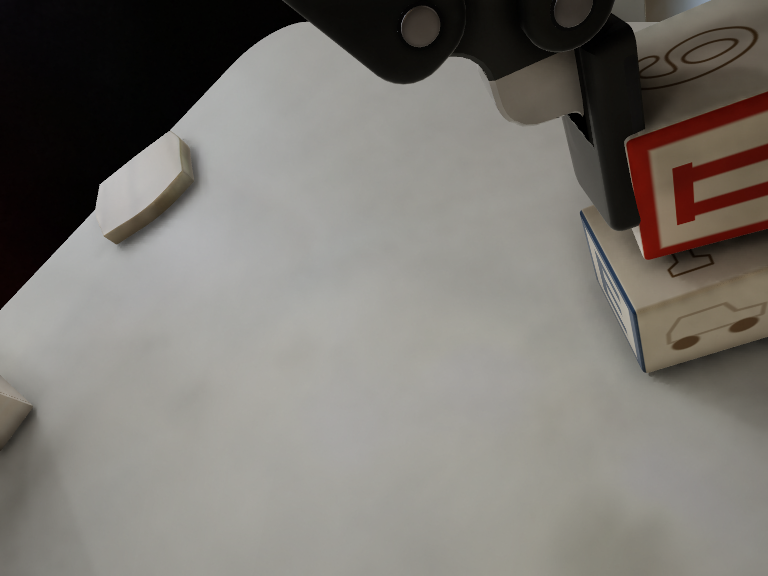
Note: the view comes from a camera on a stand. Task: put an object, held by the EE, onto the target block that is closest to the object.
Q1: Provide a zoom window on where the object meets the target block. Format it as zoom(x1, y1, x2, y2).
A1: zoom(368, 10, 768, 410)
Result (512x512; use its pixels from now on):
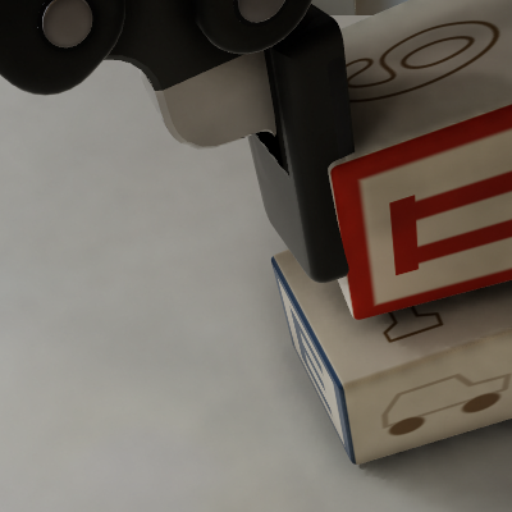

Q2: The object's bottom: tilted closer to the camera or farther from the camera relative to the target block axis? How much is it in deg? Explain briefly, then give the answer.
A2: If it were straight, the object would be seen about 41° from end-on
It's seen about 45° from end-on
Its back end leans 45 - 41 = 4° farther from the camera, so its bottom points closer to the camera
Answer: Closer, 4°

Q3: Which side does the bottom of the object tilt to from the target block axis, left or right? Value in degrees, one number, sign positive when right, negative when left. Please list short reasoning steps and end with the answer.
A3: Bottom at (429,227)
20 mm back along its center line: (426,122)
If it were straight, that would be at (432,128)
The difference has a component of 6.1 px left
At about 8.87 px/mm, that's 6.1 / 8.87 = 0.7 mm
Its back end leans asin(0.7 / 20) = 2° that way, so its bottom points right
Answer: 2

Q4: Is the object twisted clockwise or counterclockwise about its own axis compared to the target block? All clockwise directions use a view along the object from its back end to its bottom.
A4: Clockwise

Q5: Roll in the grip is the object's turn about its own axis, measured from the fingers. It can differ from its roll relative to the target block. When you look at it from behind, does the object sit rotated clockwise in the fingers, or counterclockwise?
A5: clockwise

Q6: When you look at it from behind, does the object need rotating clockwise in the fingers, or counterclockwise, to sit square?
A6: counterclockwise

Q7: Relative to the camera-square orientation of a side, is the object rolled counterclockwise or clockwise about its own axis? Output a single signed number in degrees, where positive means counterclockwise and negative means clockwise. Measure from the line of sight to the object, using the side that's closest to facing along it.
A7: 17

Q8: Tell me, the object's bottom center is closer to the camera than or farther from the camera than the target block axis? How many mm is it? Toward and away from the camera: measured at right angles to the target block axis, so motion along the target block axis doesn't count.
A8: Farther, 8.6 mm

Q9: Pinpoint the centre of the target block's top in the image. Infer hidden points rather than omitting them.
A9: (397,279)

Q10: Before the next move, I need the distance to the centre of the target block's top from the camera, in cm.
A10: 11.7 cm

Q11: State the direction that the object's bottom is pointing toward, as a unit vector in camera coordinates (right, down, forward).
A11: [0.45, 0.58, 0.67]

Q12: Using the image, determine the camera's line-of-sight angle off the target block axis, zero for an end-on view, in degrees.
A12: 37°

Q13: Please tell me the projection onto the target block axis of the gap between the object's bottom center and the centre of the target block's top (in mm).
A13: 1.8 mm

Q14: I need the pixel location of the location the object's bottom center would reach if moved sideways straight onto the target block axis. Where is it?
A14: (397,272)

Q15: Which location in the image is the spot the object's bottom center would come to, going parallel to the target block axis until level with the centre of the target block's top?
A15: (429,234)
